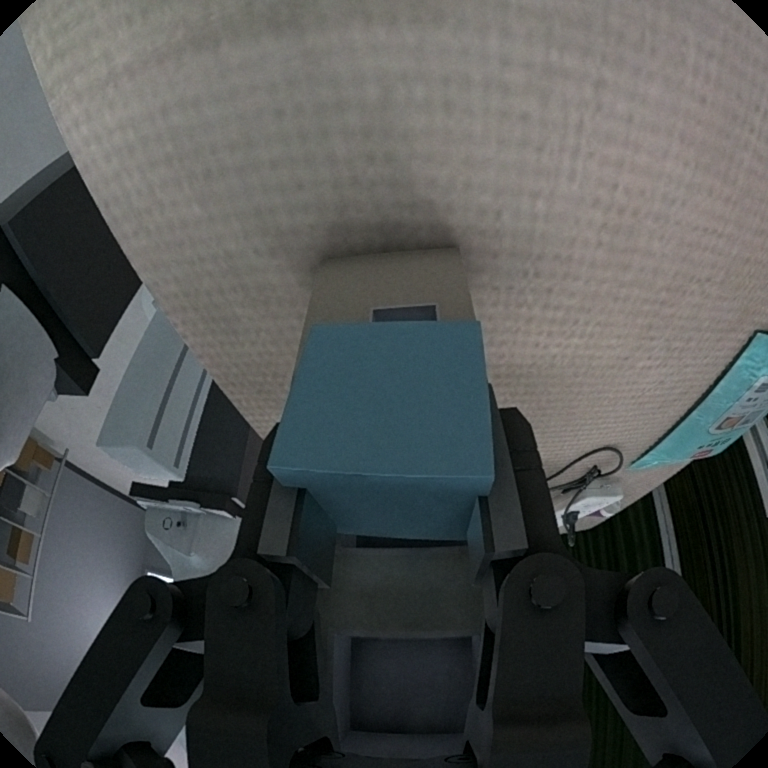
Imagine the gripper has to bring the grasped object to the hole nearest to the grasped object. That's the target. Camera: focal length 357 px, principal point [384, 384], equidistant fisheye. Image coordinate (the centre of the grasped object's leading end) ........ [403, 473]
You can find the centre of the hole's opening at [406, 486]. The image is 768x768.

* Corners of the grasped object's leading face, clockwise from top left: [346, 417], [471, 418], [473, 540], [324, 531]
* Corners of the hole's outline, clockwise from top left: [347, 433], [467, 427], [476, 544], [339, 547]
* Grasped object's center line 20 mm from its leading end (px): [395, 432]
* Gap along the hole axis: 10.2 mm
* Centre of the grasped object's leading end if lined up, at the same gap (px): [403, 474]
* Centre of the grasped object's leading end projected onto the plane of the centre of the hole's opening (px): [406, 486]

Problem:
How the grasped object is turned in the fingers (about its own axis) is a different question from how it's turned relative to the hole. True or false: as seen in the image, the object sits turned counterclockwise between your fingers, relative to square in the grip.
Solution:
False

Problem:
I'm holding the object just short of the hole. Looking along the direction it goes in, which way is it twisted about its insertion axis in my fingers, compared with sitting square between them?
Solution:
Clockwise

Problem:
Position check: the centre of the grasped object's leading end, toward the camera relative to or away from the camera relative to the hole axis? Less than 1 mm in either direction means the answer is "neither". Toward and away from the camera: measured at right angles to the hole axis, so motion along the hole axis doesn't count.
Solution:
neither

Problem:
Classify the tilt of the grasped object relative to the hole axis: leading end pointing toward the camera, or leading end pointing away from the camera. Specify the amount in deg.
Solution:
Toward, 5°

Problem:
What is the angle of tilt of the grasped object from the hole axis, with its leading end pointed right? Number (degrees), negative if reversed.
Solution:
-1
